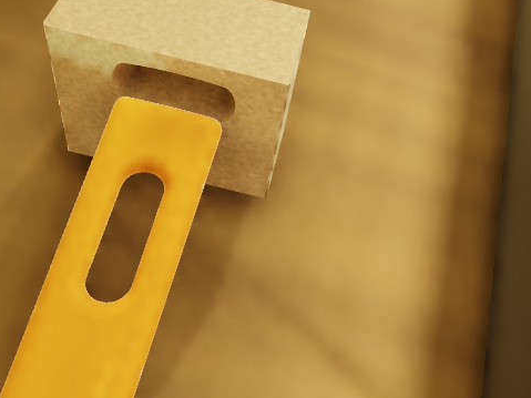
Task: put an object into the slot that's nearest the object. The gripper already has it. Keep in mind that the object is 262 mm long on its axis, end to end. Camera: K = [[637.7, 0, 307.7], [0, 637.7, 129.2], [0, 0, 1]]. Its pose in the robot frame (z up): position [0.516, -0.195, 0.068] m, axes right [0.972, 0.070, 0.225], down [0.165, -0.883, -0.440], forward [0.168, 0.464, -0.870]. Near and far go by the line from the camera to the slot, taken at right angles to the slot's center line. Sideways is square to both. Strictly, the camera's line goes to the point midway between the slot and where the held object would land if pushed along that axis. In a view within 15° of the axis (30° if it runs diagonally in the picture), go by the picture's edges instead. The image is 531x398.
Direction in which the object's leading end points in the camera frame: [0.20, -0.85, 0.48]
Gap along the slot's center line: 10.3 mm

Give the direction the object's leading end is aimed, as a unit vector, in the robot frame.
[0.14, 0.99, 0.00]

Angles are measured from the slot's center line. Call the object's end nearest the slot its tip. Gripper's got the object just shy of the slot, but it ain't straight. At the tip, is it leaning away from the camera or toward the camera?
Toward

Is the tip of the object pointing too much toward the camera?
Yes

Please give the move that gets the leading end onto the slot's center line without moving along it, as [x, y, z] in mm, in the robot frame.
[-2.2, -1.0, -6.7]
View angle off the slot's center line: 50 deg
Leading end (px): [171, 109]

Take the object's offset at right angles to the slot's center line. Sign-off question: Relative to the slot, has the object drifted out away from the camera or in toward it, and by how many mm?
In toward the camera, 7.1 mm

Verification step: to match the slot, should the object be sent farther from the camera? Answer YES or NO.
YES
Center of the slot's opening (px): [173, 92]
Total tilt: 11 deg
